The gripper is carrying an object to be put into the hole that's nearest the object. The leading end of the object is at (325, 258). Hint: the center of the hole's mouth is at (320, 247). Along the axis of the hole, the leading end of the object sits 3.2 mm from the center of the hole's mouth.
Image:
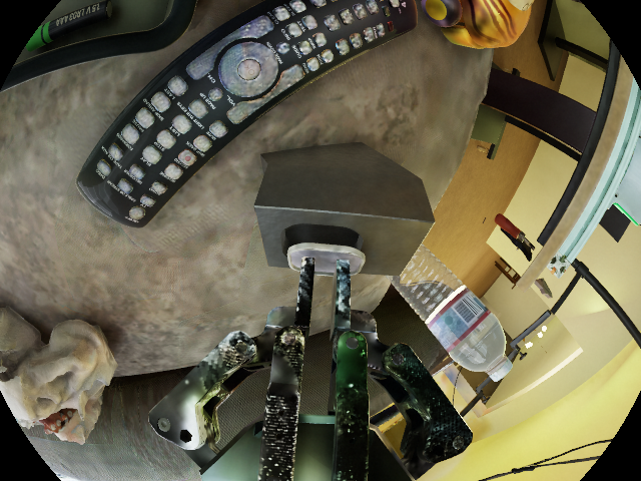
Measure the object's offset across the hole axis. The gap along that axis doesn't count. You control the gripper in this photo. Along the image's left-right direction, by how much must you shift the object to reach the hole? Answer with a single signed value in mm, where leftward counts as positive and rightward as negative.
+3 mm
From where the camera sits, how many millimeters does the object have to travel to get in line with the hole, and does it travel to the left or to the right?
3 mm, to the left
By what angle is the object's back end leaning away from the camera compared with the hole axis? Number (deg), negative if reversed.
+7.5
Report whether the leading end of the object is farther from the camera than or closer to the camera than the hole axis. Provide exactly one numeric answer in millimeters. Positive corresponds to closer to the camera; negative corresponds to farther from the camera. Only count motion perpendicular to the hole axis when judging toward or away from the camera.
-6
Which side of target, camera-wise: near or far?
Far.
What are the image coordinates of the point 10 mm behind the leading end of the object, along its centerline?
(324, 276)
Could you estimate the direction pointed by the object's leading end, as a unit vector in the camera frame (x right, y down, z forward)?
[0.08, -0.88, 0.47]
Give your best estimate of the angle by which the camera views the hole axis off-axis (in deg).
55.8
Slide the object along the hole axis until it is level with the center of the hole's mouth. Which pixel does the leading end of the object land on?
(326, 253)
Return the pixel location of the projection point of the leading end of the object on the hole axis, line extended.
(320, 252)
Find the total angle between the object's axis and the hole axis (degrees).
7.6
